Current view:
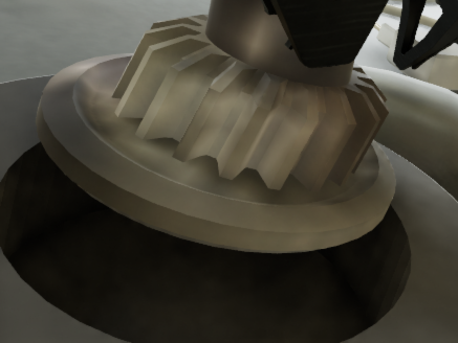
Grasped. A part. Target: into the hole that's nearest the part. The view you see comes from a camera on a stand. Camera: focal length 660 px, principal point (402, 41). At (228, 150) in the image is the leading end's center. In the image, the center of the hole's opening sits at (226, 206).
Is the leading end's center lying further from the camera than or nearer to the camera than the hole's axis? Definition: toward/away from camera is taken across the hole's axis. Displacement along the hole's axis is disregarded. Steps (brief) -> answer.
Leading end at (228, 150), hole at (226, 206)
Gap along the axis ≈ 3.5 mm
Pushed straight in, it lands at (224, 163)
Its miss has a component of 40.9 px further from the camera
Scale that way ≈ 2.36 px/mm
Offset = 40.9 / 2.36 = 17.3 mm
Answer: further

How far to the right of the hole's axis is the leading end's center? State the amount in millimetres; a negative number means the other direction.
-3.1

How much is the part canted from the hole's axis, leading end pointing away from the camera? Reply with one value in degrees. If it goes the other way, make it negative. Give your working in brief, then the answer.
If it were straight, the part would be seen about 63° from end-on
It's seen about 64° from end-on
Its top leans 64 - 63 = 1° further from the camera, so its leading end points nearer to the camera
Answer: -1

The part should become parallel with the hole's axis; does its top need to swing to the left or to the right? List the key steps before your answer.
Leading end at (228, 150)
30 mm back along its center line: (271, 32)
If it were straight, that would be at (263, 31)
The difference has a component of 7.6 px to the right
At about 4.61 px/mm, that's 7.6 / 4.61 = 1.6 mm
Its top leans asin(1.6 / 30) = 3° that way, so its leading end points to the left
Answer: left

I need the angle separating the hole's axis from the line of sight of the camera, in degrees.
58 degrees

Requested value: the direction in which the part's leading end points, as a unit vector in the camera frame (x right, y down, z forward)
[-0.37, 0.90, 0.21]

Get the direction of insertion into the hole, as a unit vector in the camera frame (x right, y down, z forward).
[-0.33, 0.91, 0.25]

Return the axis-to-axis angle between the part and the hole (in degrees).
4 degrees
